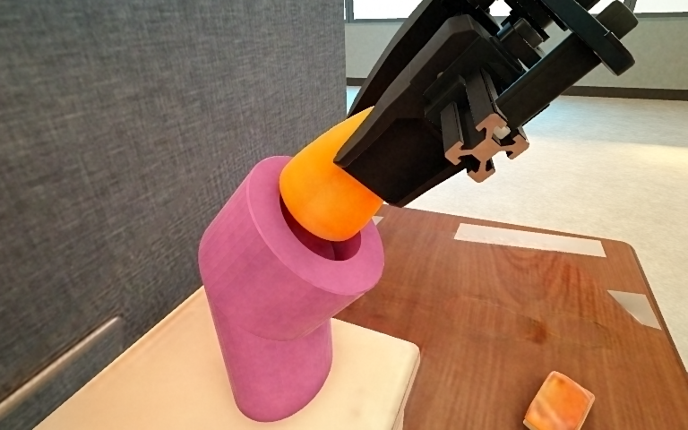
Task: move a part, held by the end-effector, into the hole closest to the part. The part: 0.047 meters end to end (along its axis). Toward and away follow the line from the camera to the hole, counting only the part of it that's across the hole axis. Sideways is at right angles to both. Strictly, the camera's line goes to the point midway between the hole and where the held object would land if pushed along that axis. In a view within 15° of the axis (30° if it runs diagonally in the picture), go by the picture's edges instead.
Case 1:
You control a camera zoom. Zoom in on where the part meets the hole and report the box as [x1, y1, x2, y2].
[210, 120, 380, 290]
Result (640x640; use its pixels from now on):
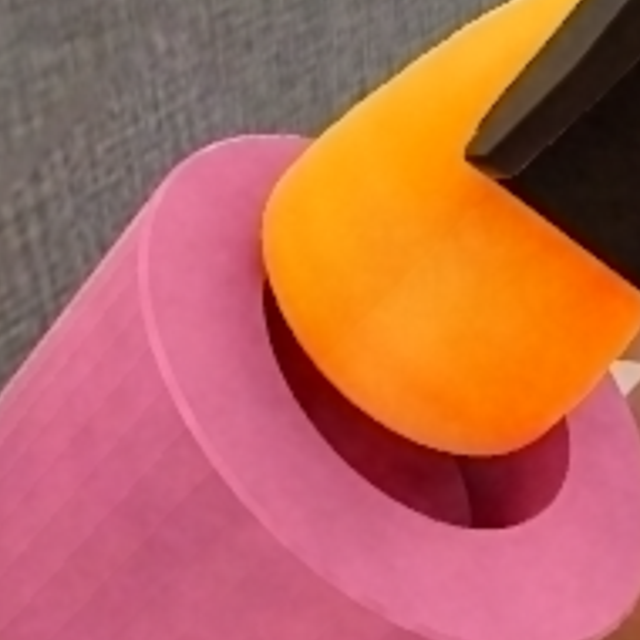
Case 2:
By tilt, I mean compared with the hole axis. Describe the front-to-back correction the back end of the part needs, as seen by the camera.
Leaning away from the camera
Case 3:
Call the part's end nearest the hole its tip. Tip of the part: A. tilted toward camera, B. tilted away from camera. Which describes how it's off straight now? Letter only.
B
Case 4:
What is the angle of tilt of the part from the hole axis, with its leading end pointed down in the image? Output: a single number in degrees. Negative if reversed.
0
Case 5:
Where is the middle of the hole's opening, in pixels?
(426, 370)
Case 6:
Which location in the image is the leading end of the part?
(419, 307)
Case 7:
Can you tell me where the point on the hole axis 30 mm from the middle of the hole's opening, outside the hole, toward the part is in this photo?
(626, 177)
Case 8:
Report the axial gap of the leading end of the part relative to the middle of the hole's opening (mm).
3.5
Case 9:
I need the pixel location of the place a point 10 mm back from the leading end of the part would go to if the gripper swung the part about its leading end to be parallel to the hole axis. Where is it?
(480, 244)
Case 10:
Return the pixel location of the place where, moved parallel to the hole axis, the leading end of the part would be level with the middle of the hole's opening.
(398, 327)
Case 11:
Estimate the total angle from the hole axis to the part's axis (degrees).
3
